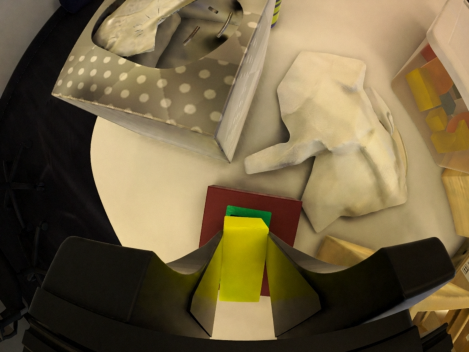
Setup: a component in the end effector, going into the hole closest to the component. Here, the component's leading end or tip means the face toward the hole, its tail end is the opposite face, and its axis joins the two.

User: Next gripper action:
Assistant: Swing the component's tail end 3° left, pivoting on its leading end. Turn it 5° clockwise, as seen from its tail end. Shift the component 1.6 mm right and 3.2 mm away from the camera. Then guide it straight in.
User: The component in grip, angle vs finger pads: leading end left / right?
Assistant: left
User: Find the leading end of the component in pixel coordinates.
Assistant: [240, 251]
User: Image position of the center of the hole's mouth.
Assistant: [242, 250]
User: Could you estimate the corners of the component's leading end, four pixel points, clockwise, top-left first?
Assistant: [224, 215], [261, 217], [254, 282], [220, 280]
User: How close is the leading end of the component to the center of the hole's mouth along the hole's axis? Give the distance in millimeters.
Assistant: Unclear at this size: roughly 0 to 16 mm. A closer look would settle it.
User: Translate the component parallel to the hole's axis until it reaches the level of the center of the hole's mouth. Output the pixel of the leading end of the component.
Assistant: [240, 246]
